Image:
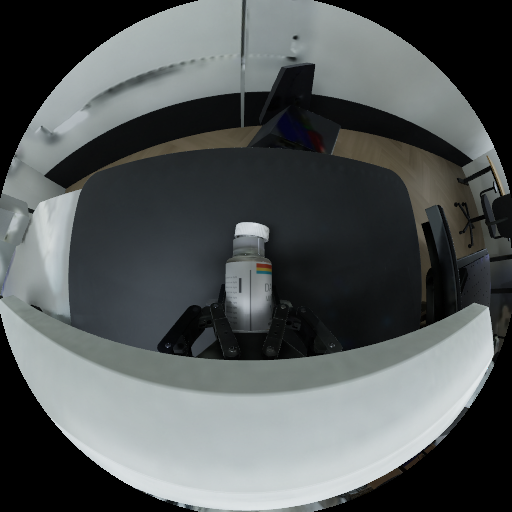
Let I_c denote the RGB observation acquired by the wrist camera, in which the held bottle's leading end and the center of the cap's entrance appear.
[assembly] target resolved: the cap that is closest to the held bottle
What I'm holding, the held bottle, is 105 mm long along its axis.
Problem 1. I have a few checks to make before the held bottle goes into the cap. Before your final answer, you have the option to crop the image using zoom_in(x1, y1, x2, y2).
zoom_in(180, 230, 320, 370)
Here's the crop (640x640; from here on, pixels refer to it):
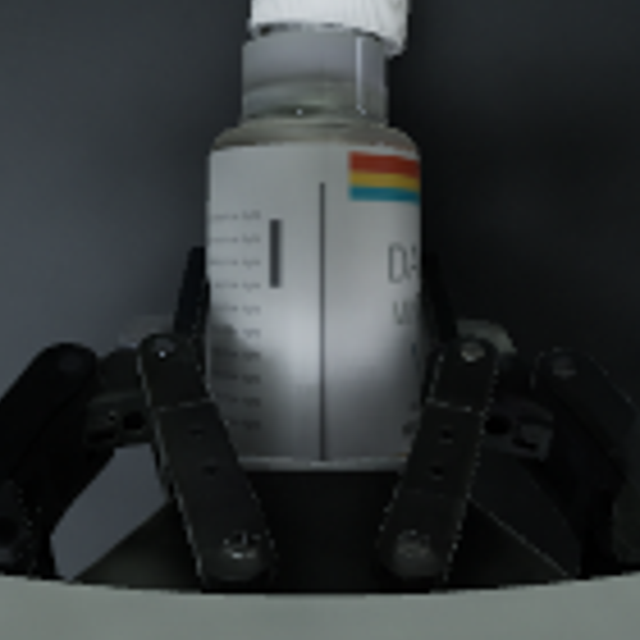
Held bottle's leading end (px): x=314, y=49
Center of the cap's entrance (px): x=325, y=40
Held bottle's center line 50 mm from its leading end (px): x=313, y=254
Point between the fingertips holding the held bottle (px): x=313, y=274
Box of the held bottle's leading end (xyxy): [244, 30, 384, 66]
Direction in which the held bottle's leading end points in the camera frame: [0.00, -0.99, 0.17]
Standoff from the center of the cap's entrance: 4 mm
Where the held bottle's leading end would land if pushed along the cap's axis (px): x=316, y=33
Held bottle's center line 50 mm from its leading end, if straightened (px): x=288, y=252

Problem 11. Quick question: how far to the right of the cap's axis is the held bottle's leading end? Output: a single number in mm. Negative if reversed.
-3

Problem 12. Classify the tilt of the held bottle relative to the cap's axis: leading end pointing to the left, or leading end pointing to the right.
Left

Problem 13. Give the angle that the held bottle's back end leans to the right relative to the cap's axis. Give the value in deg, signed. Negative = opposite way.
7

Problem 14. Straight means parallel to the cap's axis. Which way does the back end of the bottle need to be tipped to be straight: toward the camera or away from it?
The back end needs to be tipped away from the camera.

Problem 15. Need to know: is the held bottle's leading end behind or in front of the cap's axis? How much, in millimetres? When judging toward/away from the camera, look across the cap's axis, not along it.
Can't tell exactly from this view: somewhere between 24 mm in front and 1 mm in front. A closer look or another angle would help.
